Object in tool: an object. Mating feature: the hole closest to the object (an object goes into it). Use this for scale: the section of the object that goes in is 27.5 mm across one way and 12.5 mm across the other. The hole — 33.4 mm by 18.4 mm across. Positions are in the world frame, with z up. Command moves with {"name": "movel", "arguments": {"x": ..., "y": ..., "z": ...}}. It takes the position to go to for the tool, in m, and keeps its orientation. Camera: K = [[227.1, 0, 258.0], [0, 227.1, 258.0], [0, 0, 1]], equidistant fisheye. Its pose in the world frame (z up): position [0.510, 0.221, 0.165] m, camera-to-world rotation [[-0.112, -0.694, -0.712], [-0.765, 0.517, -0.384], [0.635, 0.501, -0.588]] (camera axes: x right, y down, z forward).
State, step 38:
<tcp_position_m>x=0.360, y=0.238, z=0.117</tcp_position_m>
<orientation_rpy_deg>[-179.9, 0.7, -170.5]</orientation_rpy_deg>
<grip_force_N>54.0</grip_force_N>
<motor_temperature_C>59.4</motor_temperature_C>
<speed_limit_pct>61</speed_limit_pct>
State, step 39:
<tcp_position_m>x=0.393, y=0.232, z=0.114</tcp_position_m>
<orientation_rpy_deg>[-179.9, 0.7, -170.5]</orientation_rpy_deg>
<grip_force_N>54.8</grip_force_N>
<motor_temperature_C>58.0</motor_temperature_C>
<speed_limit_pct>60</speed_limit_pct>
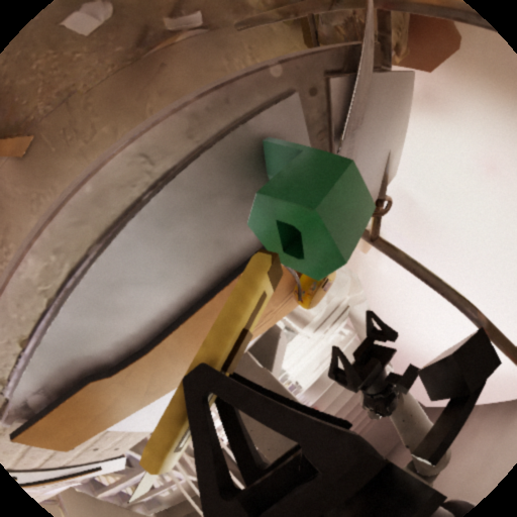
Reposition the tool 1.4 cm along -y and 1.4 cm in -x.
{"name": "movel", "arguments": {"x": 0.379, "y": 0.218, "z": 0.114}}
